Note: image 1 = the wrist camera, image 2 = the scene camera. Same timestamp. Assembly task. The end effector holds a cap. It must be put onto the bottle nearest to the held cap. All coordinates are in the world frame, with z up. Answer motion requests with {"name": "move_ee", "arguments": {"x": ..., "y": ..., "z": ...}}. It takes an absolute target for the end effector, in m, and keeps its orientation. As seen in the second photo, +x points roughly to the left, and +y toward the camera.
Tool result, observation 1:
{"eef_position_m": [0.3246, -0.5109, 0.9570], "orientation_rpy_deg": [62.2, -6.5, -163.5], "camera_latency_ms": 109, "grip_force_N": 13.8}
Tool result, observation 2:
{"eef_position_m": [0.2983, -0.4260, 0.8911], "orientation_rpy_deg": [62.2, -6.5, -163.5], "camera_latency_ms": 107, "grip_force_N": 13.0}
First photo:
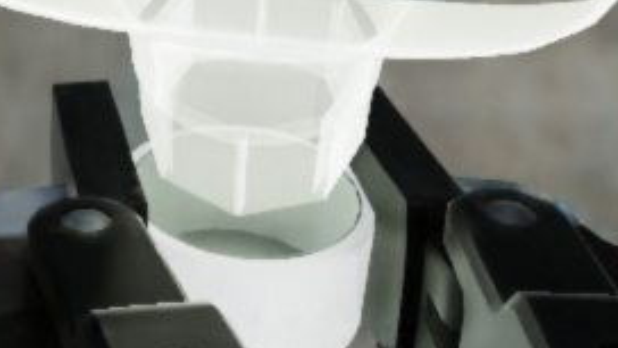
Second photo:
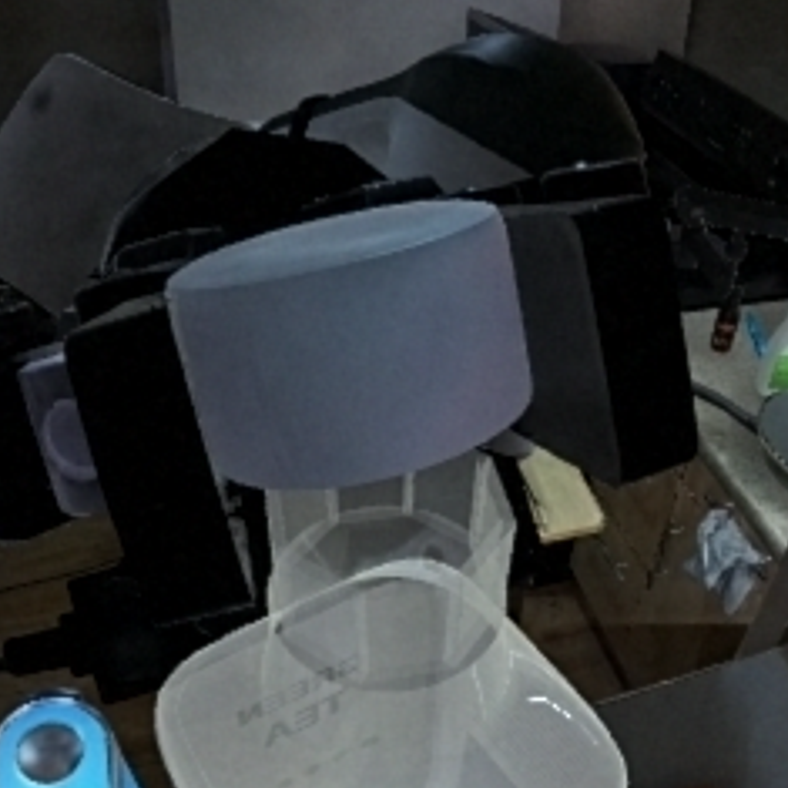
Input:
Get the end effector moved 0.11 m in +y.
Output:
{"name": "move_ee", "arguments": {"x": 0.2983, "y": -0.3160, "z": 0.8911}}
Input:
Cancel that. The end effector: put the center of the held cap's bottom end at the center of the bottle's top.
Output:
{"name": "move_ee", "arguments": {"x": 0.2967, "y": -0.4236, "z": 0.8820}}
